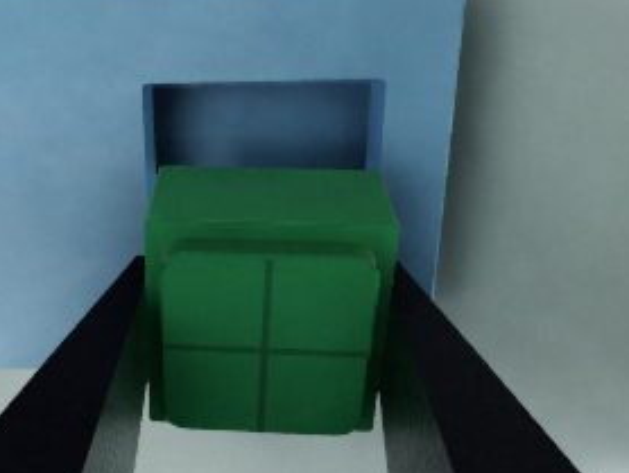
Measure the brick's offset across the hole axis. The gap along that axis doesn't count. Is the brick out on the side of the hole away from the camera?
Yes
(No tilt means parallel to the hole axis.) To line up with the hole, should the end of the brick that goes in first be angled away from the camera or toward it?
away
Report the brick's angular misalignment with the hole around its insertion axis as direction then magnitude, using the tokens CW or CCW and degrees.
CW 2
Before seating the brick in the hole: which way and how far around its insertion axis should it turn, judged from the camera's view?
counterclockwise 2°
